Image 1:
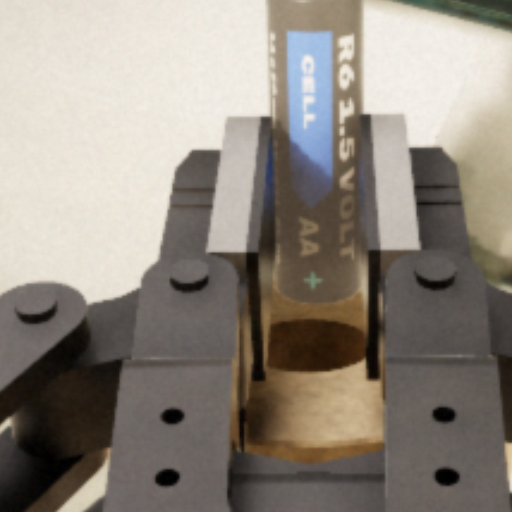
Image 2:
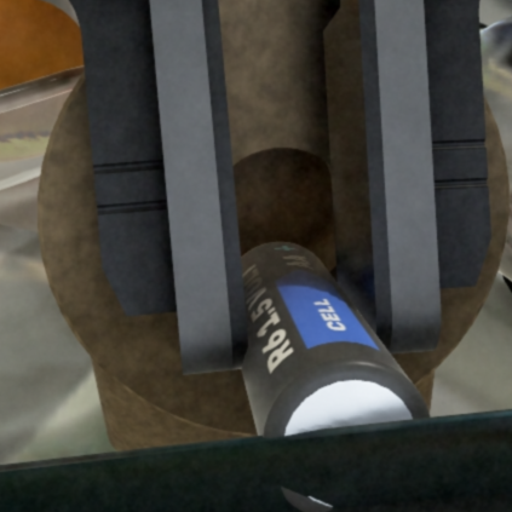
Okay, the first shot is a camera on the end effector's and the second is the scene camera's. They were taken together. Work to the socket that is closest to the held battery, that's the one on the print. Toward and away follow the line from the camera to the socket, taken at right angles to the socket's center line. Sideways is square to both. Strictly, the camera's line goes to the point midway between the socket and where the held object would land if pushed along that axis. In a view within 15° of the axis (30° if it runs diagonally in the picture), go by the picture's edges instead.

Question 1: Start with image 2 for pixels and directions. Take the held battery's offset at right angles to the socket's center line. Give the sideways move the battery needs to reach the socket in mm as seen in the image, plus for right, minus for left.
+4 mm
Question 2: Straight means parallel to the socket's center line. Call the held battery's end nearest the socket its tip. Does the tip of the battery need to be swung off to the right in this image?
Yes.
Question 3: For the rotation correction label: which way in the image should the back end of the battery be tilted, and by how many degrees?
Left, 2°
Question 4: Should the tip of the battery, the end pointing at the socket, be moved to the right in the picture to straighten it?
Yes
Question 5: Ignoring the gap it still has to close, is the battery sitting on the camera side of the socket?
No
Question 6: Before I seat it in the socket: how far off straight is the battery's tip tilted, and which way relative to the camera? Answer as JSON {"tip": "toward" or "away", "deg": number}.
{"tip": "away", "deg": 3}
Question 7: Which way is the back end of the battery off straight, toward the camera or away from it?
Toward the camera, by 3°.
